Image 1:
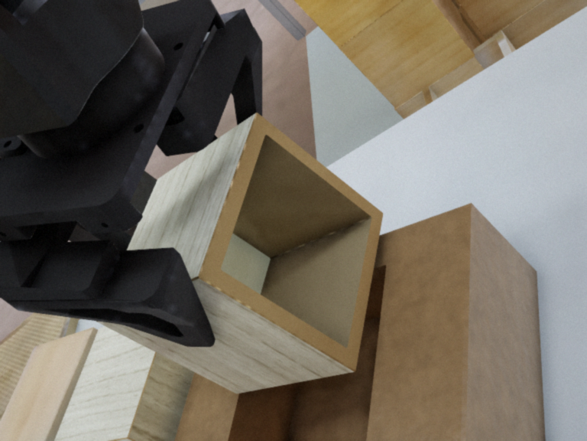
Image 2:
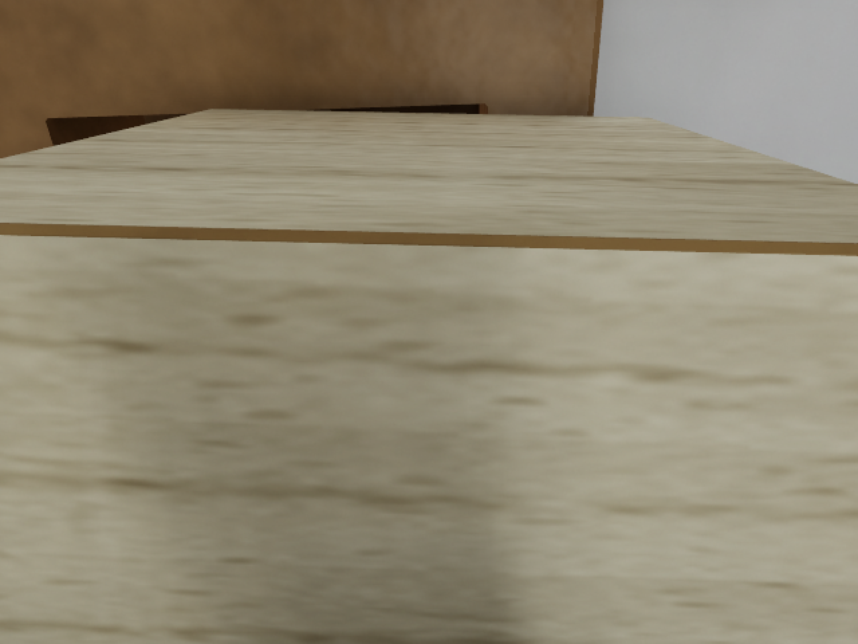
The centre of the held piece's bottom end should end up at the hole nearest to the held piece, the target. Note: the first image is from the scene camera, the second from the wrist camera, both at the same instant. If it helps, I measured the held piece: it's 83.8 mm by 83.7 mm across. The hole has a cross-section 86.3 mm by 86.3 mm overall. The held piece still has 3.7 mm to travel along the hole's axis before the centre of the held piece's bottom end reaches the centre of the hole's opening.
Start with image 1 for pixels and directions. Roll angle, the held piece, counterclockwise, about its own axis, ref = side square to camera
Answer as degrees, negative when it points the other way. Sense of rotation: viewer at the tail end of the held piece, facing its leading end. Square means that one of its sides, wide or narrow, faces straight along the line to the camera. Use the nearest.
32.4

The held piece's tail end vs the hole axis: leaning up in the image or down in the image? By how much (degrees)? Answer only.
Down, 2.1°

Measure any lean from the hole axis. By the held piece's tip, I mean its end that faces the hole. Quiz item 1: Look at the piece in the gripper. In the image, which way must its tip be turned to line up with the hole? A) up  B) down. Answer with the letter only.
B

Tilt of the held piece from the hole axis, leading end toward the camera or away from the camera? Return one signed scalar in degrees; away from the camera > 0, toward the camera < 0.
-3.7

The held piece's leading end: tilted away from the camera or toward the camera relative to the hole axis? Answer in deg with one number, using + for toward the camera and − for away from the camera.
3.7

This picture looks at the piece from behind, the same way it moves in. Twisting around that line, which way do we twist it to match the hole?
Counterclockwise.

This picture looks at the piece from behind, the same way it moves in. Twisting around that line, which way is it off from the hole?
Clockwise.

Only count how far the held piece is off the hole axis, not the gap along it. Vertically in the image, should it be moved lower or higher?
Lower

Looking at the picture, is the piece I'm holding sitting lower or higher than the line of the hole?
higher

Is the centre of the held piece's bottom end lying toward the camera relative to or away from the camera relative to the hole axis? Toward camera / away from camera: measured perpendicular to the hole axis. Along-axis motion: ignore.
Away
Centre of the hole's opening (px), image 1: (304, 363)
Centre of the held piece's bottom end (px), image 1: (309, 305)
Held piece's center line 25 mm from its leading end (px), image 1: (272, 281)
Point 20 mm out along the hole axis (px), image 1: (275, 344)
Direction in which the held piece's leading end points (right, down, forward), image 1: [0.72, 0.52, 0.46]
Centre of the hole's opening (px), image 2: (294, 310)
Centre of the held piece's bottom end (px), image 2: (425, 315)
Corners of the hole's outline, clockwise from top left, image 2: (44, 118), (488, 103), (484, 457), (155, 459)
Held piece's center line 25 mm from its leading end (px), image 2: (421, 370)
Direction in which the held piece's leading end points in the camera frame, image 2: [0.03, -0.41, 0.91]
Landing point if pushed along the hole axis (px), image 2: (426, 307)
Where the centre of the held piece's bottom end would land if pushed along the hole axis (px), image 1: (314, 308)
